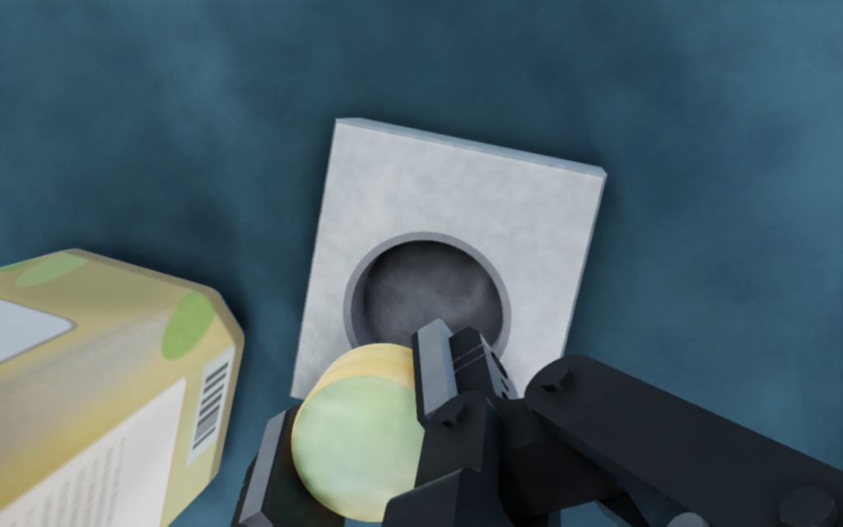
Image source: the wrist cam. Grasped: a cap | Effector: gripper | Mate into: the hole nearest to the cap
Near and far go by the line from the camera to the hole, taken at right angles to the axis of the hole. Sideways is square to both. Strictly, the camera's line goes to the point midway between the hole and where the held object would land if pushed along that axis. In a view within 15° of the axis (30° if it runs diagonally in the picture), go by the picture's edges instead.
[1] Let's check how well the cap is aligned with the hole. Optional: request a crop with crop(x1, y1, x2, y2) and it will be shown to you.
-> crop(170, 87, 610, 527)
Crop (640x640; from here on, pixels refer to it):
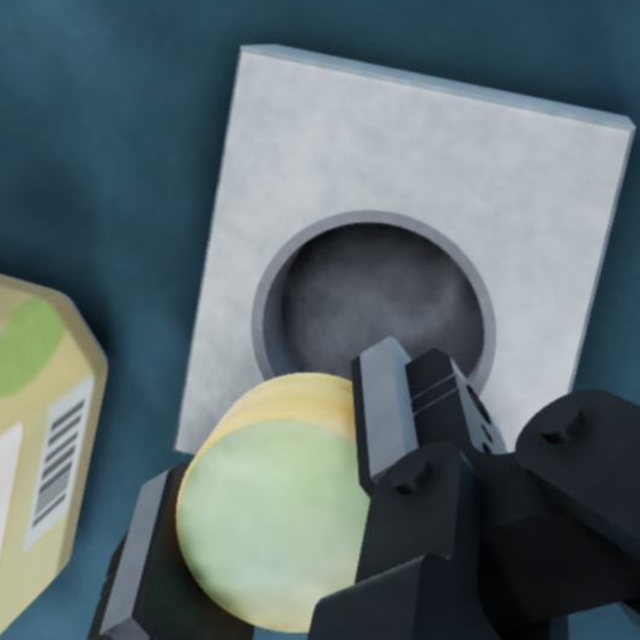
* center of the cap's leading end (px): (312, 473)
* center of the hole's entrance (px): (371, 332)
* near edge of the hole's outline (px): (427, 238)
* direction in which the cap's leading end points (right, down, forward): [0.10, -0.18, 0.98]

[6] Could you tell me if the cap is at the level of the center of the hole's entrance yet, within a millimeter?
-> no
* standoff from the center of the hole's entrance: 10.1 mm
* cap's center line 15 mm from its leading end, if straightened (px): (290, 513)
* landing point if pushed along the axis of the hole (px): (325, 450)

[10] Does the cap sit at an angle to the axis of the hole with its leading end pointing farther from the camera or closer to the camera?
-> farther

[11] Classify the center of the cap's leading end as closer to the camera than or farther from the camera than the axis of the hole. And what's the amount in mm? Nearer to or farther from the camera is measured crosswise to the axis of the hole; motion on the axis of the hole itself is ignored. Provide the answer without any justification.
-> 20.9 mm farther

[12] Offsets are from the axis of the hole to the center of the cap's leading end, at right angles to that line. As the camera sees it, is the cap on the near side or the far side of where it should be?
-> the far side

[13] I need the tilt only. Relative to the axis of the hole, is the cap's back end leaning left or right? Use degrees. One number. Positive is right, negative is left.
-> 2.6

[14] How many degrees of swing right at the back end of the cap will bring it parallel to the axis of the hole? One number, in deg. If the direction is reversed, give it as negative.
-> -2.6
